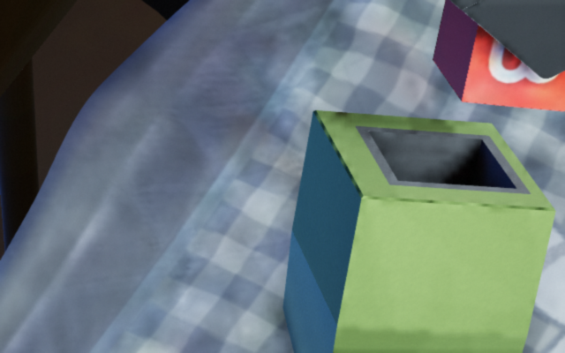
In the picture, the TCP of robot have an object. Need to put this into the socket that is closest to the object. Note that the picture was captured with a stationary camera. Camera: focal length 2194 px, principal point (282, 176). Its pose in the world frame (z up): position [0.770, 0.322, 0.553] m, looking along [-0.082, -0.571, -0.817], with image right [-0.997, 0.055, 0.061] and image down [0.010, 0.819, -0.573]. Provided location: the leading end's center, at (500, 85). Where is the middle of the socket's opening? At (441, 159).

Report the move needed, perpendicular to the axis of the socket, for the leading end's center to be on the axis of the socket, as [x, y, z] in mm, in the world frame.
[12.2, 2.1, 3.2]
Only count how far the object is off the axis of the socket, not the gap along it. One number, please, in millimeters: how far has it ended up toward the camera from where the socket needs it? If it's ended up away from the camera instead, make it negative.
-6.2 mm
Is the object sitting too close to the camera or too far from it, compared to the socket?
Too far
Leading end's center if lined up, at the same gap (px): (456, 84)
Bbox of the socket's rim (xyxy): [368, 131, 516, 188]
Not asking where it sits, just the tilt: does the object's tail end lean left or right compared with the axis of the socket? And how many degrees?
Right, 1 degree
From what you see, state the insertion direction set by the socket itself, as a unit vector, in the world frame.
[0.14, 0.52, -0.85]
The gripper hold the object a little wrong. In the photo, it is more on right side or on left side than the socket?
Right side
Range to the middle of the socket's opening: 58.4 cm
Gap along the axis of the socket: 21.4 mm
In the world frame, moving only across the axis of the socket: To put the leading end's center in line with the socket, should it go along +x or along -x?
+x
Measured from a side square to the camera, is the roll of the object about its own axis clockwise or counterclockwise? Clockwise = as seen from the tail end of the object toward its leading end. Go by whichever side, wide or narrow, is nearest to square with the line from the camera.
Counterclockwise
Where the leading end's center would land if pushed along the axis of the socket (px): (484, 159)
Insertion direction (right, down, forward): [-0.16, 0.91, 0.38]
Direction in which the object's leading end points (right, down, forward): [-0.17, 0.91, 0.38]
